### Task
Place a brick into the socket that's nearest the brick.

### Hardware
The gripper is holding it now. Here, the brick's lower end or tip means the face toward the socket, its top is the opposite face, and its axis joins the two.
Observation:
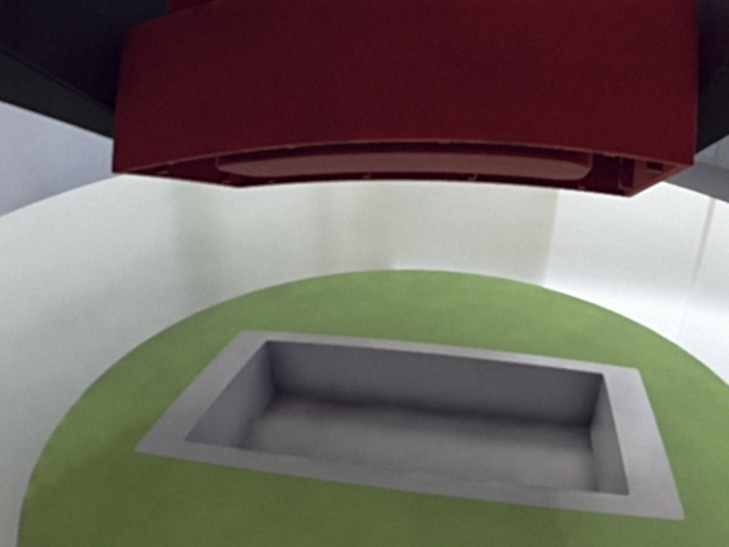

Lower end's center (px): (395, 165)
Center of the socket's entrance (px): (411, 401)
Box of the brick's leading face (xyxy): [108, 166, 695, 198]
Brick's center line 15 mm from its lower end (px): (403, 55)
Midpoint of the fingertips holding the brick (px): (411, 127)
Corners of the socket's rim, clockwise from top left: (266, 339), (603, 373), (630, 495), (182, 441)
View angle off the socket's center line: 56°
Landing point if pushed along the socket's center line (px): (394, 405)
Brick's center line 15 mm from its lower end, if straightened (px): (400, 48)

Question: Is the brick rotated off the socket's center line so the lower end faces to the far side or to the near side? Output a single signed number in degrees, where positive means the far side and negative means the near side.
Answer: -17

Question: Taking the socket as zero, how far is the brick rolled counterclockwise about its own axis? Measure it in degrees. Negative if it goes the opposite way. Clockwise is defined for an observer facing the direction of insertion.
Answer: -2

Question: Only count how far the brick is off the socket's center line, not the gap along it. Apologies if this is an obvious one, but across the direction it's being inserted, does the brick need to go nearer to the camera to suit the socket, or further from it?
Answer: further

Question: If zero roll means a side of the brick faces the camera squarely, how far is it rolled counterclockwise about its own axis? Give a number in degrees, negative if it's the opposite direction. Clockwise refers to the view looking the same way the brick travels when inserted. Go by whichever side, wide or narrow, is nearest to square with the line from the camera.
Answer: -15

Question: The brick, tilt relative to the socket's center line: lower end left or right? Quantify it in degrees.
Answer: 2° left
